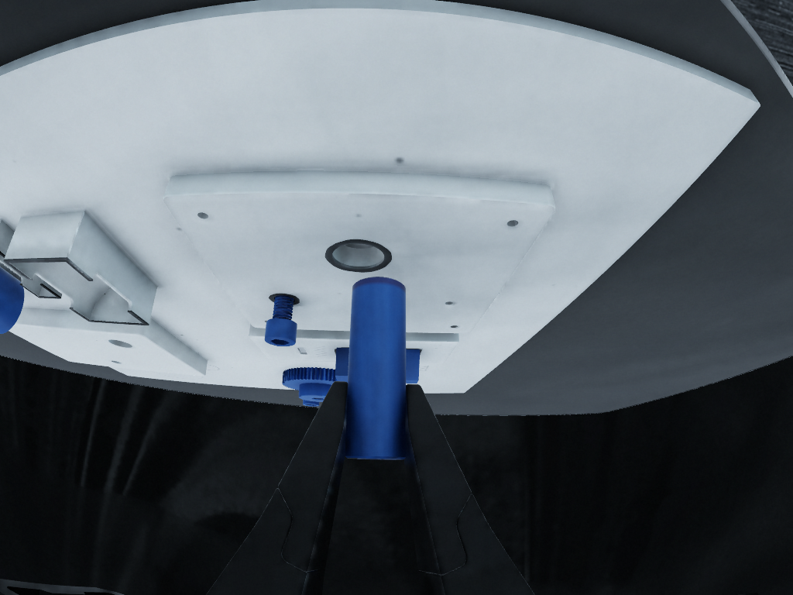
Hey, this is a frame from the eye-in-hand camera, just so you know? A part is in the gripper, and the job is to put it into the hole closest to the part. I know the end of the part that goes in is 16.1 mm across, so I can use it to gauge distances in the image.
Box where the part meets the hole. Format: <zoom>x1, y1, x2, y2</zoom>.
<zoom>200, 180, 560, 540</zoom>
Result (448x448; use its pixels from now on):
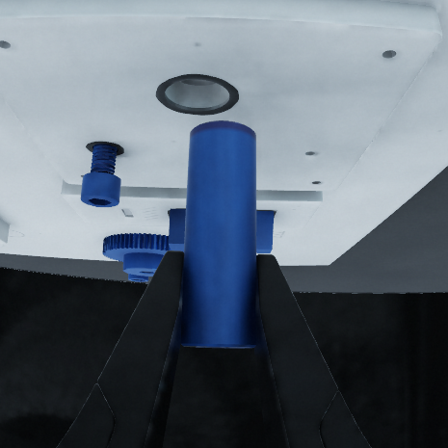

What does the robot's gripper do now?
Move the part 6.9 mm to the left and 5.7 mm further from the camera. Then guide it straight in.
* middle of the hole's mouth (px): (197, 96)
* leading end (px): (223, 134)
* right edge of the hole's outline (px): (229, 97)
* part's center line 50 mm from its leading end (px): (218, 347)
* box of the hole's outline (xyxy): [164, 79, 229, 111]
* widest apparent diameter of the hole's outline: 65 px
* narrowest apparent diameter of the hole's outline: 31 px
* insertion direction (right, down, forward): [0.00, -0.92, 0.40]
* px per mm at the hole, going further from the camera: 1.8
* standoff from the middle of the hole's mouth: 13.4 mm
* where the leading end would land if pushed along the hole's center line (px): (224, 86)
